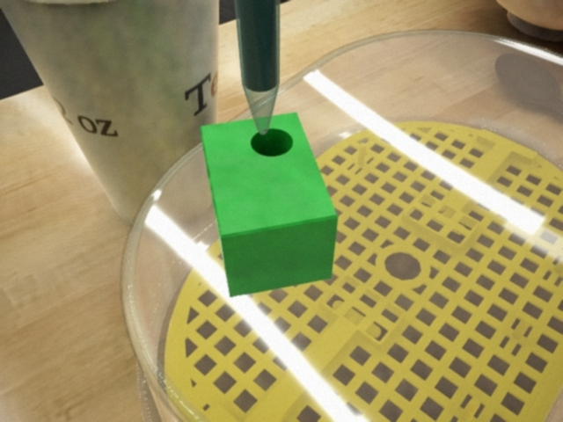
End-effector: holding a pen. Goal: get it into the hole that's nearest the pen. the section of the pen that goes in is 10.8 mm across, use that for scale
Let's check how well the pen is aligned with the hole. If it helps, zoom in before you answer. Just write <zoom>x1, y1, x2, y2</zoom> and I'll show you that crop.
<zoom>130, 0, 350, 220</zoom>
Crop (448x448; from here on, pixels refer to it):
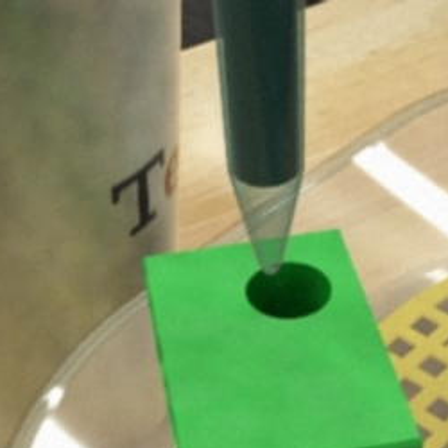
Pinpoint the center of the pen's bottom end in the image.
(270, 270)
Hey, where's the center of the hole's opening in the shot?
(288, 289)
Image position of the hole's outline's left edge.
(245, 291)
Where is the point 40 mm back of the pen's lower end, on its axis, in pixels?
(260, 13)
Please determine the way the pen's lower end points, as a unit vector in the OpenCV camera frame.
[0.00, 0.67, 0.74]
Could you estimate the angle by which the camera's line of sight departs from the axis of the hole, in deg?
49 deg
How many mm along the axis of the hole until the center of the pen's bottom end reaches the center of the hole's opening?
6.5 mm
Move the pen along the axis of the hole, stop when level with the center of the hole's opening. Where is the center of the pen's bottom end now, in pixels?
(271, 302)
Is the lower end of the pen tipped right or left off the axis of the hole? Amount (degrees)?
0 deg
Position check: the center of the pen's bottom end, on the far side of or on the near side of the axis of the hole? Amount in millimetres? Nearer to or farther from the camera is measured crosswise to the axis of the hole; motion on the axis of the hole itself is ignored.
near side, 2.9 mm
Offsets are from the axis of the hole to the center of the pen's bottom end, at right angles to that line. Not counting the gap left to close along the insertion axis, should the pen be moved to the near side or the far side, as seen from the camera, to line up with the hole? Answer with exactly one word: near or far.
far
